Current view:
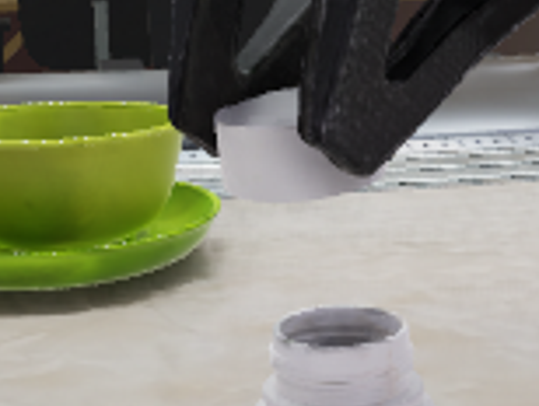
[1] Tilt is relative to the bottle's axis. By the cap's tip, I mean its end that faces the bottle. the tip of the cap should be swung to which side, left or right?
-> left
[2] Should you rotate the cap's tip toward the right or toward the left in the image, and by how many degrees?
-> Toward the left, 5°
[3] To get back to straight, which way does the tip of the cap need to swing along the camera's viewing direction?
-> Toward the camera
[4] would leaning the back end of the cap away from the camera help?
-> yes
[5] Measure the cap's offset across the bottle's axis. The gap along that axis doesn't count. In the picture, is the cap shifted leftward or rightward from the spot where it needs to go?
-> It's shifted leftward.
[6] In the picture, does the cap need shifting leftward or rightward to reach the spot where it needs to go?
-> It needs shifting rightward.
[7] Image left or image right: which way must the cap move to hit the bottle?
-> Image right
